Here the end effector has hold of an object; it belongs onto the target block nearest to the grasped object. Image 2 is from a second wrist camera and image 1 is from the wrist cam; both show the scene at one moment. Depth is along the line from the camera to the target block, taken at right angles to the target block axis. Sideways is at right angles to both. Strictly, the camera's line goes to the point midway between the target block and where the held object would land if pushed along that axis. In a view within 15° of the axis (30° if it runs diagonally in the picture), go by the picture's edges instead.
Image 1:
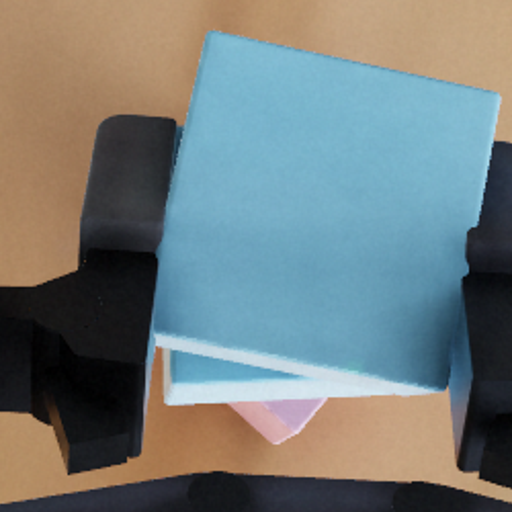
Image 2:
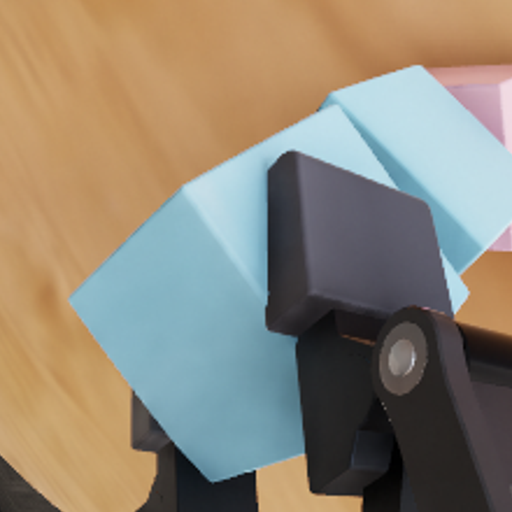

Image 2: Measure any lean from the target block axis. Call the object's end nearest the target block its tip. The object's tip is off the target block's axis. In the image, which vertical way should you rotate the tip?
Down

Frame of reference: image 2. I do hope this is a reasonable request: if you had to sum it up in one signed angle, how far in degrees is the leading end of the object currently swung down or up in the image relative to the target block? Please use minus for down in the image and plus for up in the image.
+4°

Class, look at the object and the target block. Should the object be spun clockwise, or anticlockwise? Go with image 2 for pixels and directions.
anticlockwise

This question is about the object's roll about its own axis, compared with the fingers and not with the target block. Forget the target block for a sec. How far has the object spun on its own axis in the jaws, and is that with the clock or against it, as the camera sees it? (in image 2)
8 degrees with the clock
